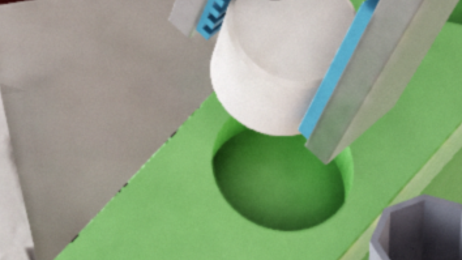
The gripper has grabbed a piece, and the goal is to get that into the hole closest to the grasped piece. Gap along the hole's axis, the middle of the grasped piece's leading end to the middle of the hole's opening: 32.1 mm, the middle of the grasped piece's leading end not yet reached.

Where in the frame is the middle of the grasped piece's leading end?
[275, 76]

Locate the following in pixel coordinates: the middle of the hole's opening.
[282, 164]

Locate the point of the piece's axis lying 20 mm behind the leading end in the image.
[292, 32]

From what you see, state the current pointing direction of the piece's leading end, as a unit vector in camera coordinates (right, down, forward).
[-0.17, 0.40, 0.90]

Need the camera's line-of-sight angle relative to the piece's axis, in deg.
28°

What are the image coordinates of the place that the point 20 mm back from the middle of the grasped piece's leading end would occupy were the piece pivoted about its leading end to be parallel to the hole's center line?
[286, 33]

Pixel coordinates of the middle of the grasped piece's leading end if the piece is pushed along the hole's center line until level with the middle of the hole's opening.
[259, 139]

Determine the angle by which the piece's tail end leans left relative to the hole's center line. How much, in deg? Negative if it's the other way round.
-3

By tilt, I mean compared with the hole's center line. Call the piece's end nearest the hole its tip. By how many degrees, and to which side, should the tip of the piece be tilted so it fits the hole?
3° to the right

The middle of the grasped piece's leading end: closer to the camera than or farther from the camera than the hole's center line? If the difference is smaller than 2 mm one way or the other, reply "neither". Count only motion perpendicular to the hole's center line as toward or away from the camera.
farther

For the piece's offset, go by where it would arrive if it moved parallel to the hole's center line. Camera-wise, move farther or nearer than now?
Nearer

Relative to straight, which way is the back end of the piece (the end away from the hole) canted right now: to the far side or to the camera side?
Far side

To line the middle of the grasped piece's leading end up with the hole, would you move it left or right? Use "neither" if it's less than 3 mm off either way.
right

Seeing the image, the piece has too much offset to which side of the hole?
The left
